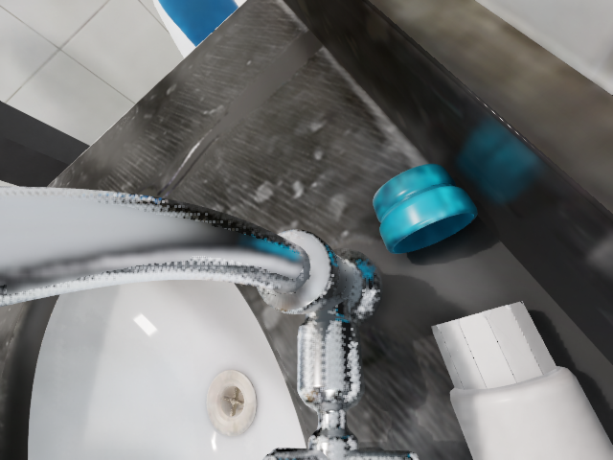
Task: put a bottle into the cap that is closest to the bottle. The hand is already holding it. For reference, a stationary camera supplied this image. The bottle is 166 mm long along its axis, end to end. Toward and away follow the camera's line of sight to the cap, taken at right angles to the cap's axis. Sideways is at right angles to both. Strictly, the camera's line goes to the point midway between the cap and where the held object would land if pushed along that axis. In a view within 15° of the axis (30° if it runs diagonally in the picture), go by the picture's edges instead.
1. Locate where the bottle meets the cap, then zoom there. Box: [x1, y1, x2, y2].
[233, 80, 613, 460]
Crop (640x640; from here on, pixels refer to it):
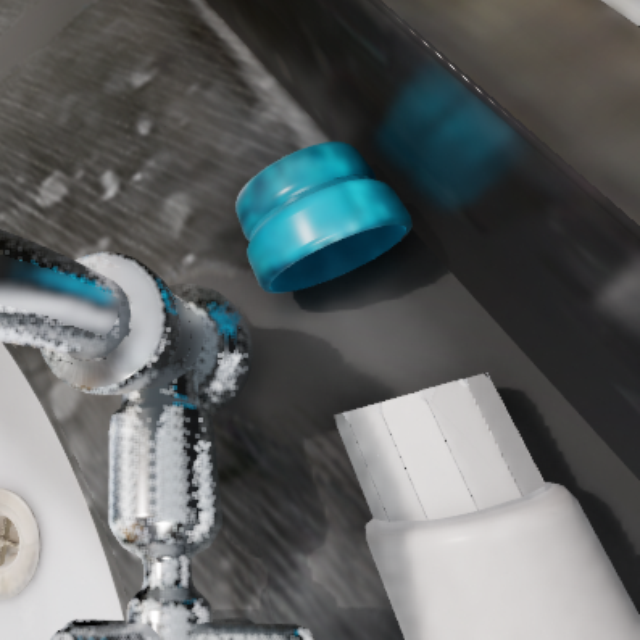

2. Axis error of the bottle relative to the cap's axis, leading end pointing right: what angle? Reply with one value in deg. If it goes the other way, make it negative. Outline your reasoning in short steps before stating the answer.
Leading end at [406, 394]
30 mm back along its center line: [473, 539]
If it were straight, that would be at [481, 536]
The difference has a component of 9.1 px left
At about 5.29 px/mm, that's 9.1 / 5.29 = 1.7 mm
Its tail end leans asin(1.7 / 30) = 3° that way, so its leading end points right
Final answer: 3

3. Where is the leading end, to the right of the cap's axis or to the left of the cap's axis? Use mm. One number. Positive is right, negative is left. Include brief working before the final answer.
Leading end at [406, 394], cap at [335, 260]
Gap along the axis ≈ 34.7 mm
Pushed straight in, it lands at [336, 260]
Its miss has a component of 0.8 px right
Scale that way ≈ 4.2 px/mm
Offset = 0.8 / 4.2 = 0.2 mm
Final answer: 0.2

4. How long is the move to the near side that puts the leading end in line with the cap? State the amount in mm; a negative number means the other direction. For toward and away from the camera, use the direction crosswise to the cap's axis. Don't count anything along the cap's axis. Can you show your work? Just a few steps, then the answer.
Leading end at [406, 394], cap at [335, 260]
Gap along the axis ≈ 34.7 mm
Pushed straight in, it lands at [336, 260]
Its miss has a component of 0.3 px to the far side
Scale that way ≈ 0.93 px/mm
Offset = 0.3 / 0.93 = 0.3 mm
Final answer: 0.3

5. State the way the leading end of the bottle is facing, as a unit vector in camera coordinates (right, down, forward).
[-0.25, -0.89, 0.38]
